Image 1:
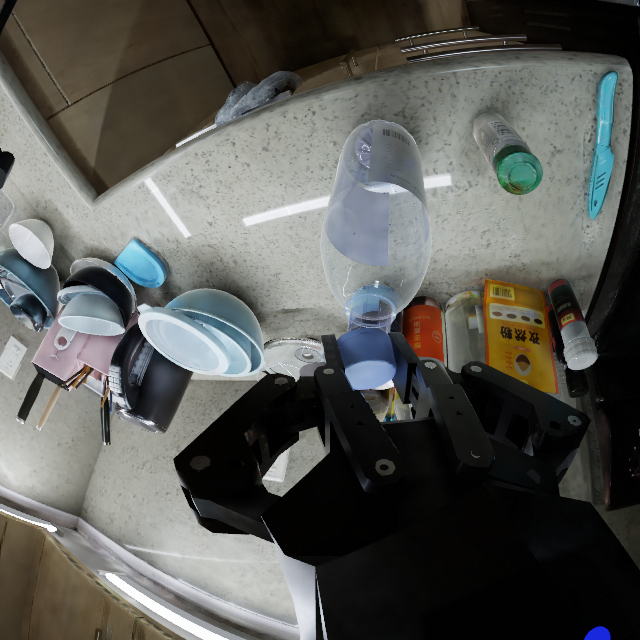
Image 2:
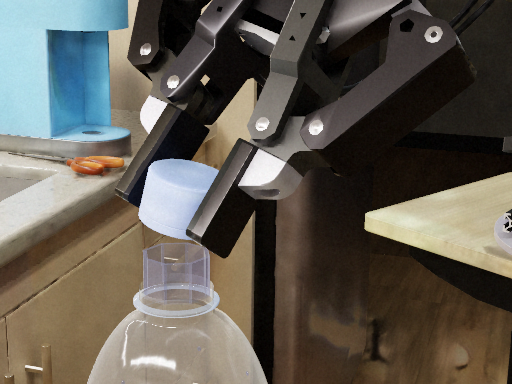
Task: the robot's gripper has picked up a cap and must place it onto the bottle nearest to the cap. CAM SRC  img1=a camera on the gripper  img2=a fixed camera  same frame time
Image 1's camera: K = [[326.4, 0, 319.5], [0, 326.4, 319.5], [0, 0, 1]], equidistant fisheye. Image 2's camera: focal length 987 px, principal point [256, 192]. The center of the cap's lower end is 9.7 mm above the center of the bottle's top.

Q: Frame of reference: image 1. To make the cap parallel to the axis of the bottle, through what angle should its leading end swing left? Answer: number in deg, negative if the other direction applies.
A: -13

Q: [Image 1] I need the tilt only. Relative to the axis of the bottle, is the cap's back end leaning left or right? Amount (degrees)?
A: Right, 13 degrees

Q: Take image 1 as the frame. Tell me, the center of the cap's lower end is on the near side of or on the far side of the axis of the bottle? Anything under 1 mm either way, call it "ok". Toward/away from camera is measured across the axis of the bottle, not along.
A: Near side

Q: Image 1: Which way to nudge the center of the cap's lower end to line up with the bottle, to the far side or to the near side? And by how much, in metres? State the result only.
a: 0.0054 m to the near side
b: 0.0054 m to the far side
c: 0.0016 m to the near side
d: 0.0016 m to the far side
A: b

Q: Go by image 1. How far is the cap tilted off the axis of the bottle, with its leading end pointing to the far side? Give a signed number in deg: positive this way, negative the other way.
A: 3

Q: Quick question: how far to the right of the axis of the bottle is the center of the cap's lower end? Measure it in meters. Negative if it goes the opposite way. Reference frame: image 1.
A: -0.0025
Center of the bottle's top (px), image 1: [368, 336]
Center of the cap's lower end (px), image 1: [362, 345]
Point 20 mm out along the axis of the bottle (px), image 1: [364, 368]
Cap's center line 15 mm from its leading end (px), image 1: [366, 370]
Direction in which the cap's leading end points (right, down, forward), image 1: [-0.05, -0.76, 0.65]
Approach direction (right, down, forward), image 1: [0.17, -0.79, 0.59]
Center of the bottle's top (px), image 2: [176, 253]
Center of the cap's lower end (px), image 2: [180, 221]
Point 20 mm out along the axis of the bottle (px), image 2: [175, 198]
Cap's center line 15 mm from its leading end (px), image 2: [188, 183]
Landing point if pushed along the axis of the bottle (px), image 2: [180, 247]
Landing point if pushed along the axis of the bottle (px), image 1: [364, 330]
